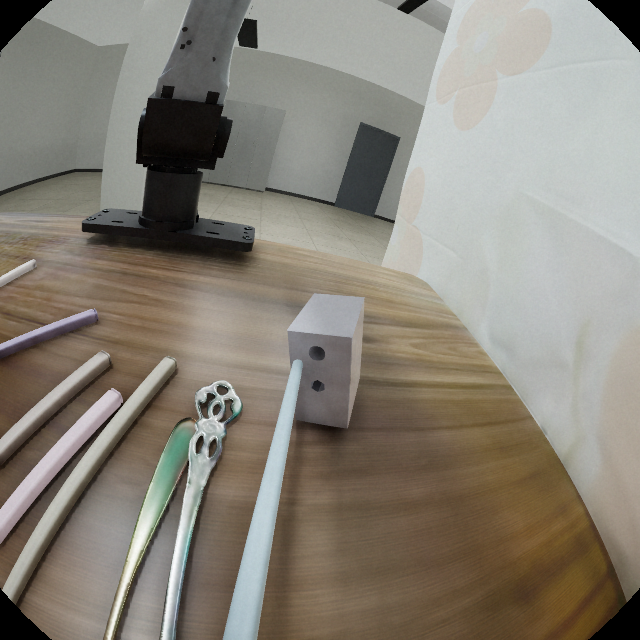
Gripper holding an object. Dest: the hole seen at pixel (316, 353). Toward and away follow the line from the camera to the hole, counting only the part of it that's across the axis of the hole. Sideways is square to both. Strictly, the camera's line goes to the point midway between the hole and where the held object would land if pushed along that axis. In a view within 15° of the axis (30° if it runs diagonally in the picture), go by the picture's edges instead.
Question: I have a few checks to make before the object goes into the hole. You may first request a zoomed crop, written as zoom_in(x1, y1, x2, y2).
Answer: zoom_in(250, 330, 350, 430)
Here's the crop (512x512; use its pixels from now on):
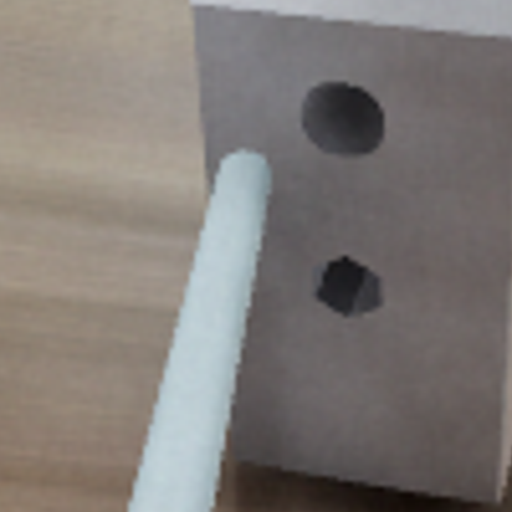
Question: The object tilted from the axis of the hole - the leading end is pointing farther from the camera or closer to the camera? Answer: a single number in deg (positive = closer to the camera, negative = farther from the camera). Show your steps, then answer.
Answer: If it were straight, the object would be seen about 40° from end-on
It's seen about 34° from end-on
Its back end leans 40 - 34 = 6° closer to the camera, so its leading end points farther from the camera
Final answer: -6
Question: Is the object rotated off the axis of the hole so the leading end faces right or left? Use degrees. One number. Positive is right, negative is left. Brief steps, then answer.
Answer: Leading end at [246, 167]
20 mm back along its center line: [211, 325]
If it were straight, that would be at [158, 325]
The difference has a component of 47.0 px right
At about 14.45 px/mm, that's 47.0 / 14.45 = 3.3 mm
Its back end leans asin(3.3 / 20) = 9° that way, so its leading end points left
Final answer: -9
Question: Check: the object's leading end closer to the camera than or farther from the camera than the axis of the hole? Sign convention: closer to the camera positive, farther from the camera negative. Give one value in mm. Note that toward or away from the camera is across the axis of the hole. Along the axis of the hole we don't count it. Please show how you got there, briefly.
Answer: Leading end at [246, 167], hole at [342, 120]
Gap along the axis ≈ 4.6 mm
Pushed straight in, it lands at [264, 136]
Its miss has a component of 50.1 px farther from the camera
Scale that way ≈ 9.72 px/mm
Offset = 50.1 / 9.72 = 5.2 mm
Final answer: -5.2
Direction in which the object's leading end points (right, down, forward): [0.06, -0.42, 0.91]
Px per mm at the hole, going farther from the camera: 10.0
